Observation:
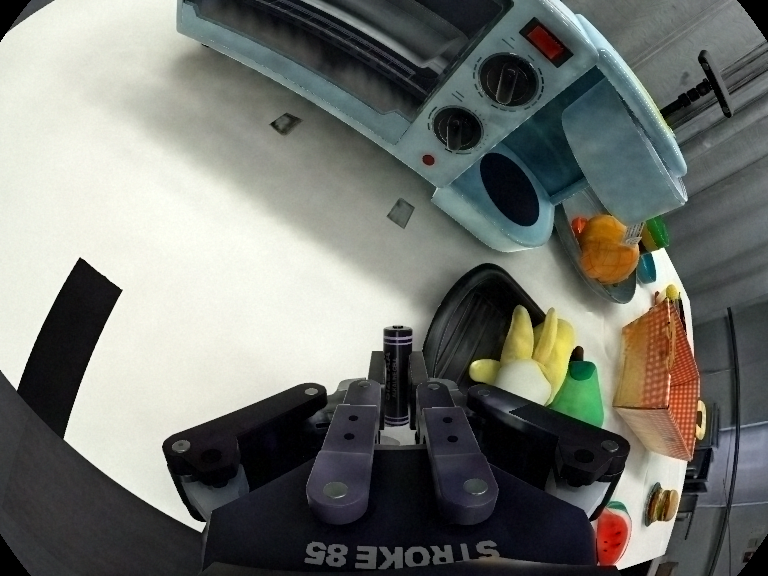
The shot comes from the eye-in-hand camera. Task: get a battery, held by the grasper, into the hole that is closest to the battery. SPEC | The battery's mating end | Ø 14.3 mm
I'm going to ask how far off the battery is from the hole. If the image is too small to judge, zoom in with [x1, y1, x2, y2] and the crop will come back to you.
[320, 320, 490, 490]
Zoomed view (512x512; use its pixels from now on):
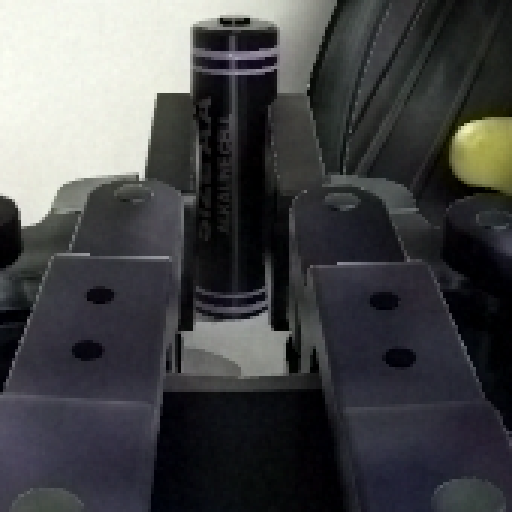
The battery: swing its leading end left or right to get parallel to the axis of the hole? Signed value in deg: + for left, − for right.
+11
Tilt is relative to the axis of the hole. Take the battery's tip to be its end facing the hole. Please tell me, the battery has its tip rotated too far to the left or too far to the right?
Too far to the right.
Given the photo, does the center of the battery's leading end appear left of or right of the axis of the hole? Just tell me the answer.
Right
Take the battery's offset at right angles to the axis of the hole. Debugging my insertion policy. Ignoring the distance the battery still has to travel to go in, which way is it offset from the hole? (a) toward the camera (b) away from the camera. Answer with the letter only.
b
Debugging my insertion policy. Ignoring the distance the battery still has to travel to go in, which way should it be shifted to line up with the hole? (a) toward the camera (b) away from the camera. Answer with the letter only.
a
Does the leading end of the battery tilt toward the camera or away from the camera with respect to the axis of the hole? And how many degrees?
Away, 11 degrees
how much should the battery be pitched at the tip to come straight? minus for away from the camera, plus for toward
+11°
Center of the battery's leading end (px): (230, 304)
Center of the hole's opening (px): (198, 363)
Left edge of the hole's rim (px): (154, 353)
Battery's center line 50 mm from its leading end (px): (233, 19)
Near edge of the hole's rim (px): (194, 378)
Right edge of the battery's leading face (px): (272, 305)
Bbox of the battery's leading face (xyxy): [189, 287, 272, 322]
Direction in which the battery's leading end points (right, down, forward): [0.00, 1.00, 0.03]
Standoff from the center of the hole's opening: 10 mm
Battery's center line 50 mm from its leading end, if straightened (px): (292, 21)
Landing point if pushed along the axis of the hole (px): (217, 358)
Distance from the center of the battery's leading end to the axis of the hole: 6 mm
